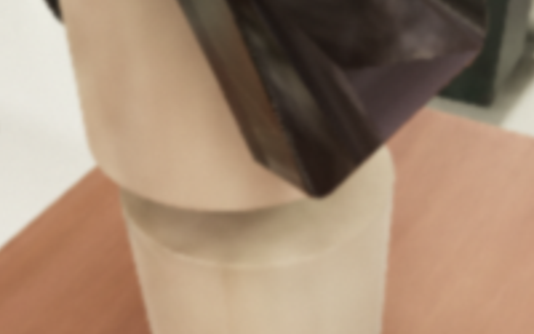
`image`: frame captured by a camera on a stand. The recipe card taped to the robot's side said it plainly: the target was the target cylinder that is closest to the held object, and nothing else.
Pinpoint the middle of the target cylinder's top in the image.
(255, 168)
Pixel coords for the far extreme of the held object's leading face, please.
(224, 56)
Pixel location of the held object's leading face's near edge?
(238, 214)
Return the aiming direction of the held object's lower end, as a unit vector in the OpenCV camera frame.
[0.02, 0.71, 0.70]
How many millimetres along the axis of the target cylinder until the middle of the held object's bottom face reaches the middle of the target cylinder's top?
4 mm
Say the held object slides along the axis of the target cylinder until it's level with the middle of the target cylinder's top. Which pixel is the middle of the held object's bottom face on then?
(234, 159)
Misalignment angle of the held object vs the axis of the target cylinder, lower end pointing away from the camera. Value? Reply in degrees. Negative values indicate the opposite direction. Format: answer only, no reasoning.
-2
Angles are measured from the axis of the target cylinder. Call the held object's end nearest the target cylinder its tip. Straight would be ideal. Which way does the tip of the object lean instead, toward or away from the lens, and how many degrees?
Toward the lens, 2°
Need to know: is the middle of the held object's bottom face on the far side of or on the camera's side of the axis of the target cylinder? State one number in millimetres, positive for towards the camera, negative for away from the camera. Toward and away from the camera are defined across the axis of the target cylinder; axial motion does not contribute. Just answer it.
-2
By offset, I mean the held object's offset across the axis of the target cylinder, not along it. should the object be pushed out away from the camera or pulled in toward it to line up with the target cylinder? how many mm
pulled in toward the camera, 2 mm
